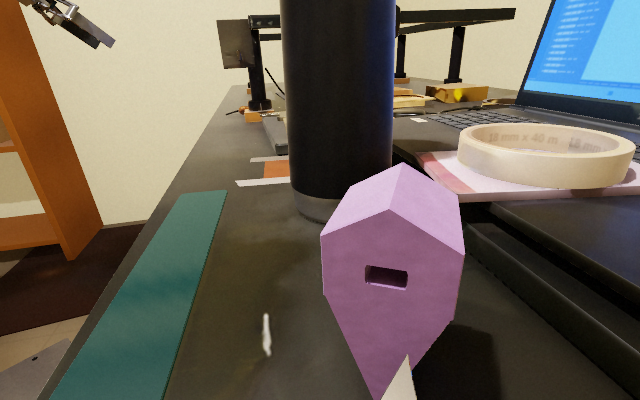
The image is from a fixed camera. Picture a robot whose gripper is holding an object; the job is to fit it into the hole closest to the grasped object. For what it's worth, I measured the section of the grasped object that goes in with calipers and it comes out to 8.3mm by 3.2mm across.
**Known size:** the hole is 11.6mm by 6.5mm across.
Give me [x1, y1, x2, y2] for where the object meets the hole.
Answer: [300, 190, 480, 370]
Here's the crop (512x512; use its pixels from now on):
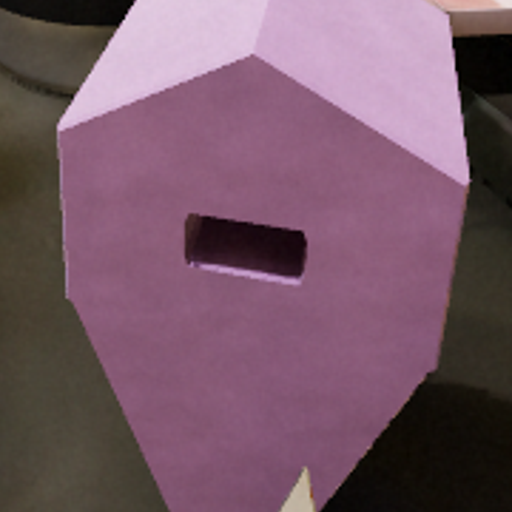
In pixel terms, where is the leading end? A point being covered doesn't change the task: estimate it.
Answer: (303, 473)
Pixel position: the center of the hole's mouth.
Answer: (243, 249)
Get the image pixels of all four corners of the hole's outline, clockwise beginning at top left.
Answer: (184, 212), (308, 231), (303, 286), (183, 265)
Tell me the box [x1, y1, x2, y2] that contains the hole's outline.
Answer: [183, 212, 308, 286]
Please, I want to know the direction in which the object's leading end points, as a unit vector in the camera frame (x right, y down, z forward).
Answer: [0.32, -0.53, 0.79]
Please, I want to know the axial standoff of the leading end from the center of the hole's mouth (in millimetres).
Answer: 22.7 mm
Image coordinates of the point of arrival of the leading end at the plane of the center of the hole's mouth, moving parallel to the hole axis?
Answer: (323, 272)
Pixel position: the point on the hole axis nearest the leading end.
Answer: (200, 437)
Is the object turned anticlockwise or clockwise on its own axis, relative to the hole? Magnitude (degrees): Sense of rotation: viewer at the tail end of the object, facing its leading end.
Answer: clockwise, 2°
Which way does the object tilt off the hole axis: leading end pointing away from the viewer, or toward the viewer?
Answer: toward
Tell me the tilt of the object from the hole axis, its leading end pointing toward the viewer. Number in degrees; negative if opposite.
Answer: 7
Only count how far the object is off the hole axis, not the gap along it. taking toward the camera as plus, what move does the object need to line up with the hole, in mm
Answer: +0.7 mm
